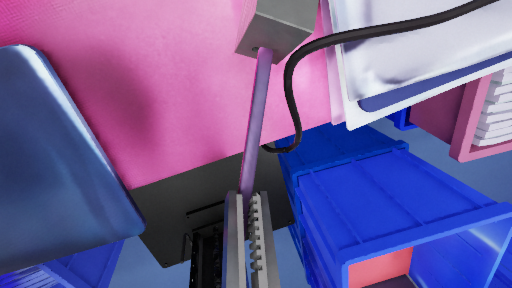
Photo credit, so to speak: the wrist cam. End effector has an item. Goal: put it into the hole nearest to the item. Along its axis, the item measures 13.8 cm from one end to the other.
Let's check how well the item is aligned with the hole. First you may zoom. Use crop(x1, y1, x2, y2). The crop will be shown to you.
crop(210, 20, 310, 120)
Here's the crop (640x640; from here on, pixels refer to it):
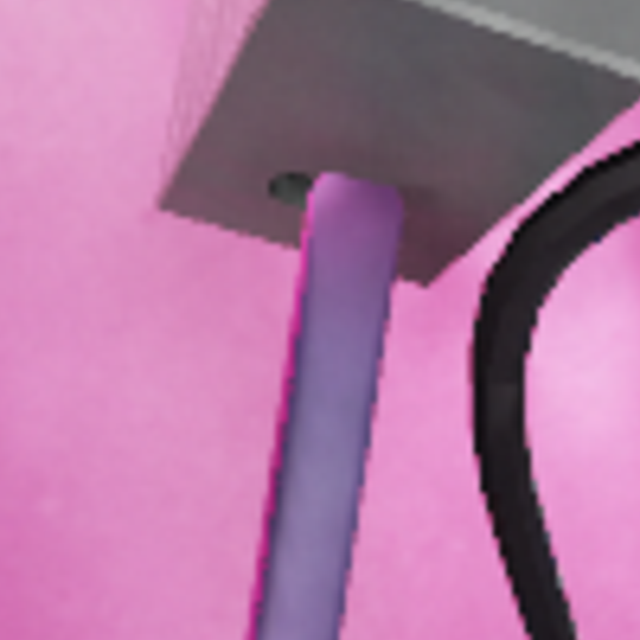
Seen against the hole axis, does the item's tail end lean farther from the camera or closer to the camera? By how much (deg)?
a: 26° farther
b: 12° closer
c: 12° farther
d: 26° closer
c
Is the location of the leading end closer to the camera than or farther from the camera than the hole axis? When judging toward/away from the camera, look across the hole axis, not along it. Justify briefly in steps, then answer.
Leading end at [360, 181], hole at [321, 197]
Gap along the axis ≈ 2.0 mm
Pushed straight in, it lands at [364, 155]
Its miss has a component of 48.8 px closer to the camera
Scale that way ≈ 6.11 px/mm
Offset = 48.8 / 6.11 = 8.0 mm
So: Closer
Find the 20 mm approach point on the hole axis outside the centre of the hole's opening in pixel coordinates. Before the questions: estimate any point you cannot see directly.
[281, 442]
